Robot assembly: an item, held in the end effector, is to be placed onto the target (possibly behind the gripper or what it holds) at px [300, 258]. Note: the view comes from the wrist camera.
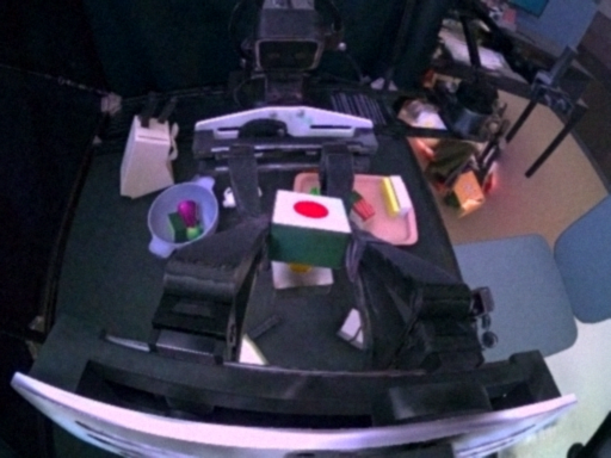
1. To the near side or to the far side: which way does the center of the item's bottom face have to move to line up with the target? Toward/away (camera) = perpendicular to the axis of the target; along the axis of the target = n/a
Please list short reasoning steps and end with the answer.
Lower end at [304, 244], target at [300, 258]
Gap along the axis ≈ 27.4 mm
Pushed straight on, it lands at [300, 263]
Its miss has a component of 5.3 px to the near side
Scale that way ≈ 1.45 px/mm
Offset = 5.3 / 1.45 = 3.7 mm
Answer: Far side

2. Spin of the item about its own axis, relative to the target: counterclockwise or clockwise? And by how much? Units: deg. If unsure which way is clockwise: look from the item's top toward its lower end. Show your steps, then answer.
Across its lower end, its midline runs from [269, 240] to [337, 248]
Matched to the target, that would run from [269, 243] to [336, 245]
So it's rolled about 9° clockwise
Answer: Clockwise, 9°

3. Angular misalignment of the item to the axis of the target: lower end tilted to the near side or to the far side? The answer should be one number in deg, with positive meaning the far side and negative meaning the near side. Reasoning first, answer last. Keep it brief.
Lower end at [304, 244]
20 mm back along its center line: [310, 212]
If it were straight, that would be at [307, 226]
The difference has a component of 17.0 px to the far side
At about 1.71 px/mm, that's 17.0 / 1.71 = 9.9 mm
Its top leans asin(9.9 / 20) = 30° that way, so its lower end points to the near side
Answer: -30

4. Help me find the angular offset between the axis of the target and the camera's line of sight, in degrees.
24°

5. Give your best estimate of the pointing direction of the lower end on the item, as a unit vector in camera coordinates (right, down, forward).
[-0.16, 0.85, 0.50]

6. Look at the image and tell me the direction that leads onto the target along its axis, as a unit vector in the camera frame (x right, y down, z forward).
[-0.09, 0.49, 0.87]

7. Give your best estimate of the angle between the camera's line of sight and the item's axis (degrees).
57°
